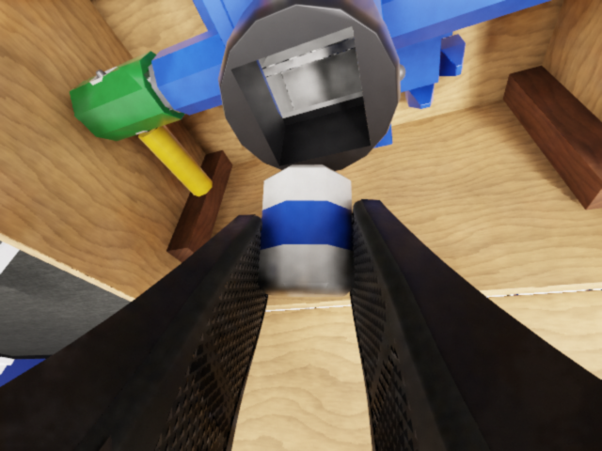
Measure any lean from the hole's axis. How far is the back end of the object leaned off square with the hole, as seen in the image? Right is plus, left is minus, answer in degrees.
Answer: 3°
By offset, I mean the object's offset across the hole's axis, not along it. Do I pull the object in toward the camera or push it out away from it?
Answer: Pull it in toward the camera, 13.5 mm.
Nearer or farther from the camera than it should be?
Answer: farther
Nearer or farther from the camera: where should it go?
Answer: nearer
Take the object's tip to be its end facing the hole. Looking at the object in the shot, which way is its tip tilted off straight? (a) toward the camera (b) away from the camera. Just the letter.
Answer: a
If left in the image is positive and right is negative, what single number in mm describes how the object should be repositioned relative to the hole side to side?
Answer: +1.0 mm
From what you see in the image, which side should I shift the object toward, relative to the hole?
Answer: The left
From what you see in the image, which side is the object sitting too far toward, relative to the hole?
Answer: The right
